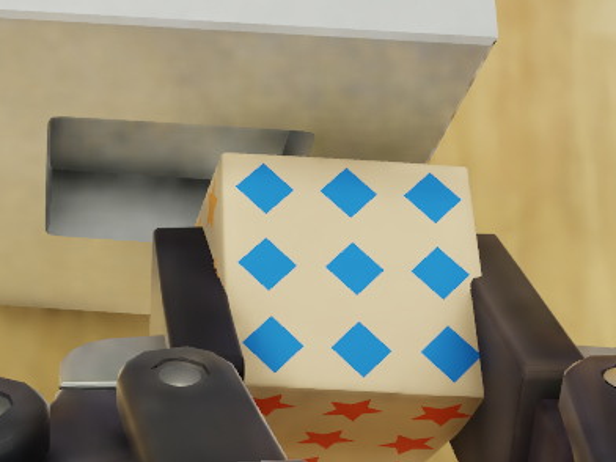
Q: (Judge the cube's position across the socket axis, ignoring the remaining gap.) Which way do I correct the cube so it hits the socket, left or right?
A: left

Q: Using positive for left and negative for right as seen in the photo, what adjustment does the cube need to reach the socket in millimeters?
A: +19.1 mm

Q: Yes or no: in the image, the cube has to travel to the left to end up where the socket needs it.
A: Yes

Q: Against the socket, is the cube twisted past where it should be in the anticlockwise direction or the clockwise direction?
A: clockwise

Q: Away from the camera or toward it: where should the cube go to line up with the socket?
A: Away from it
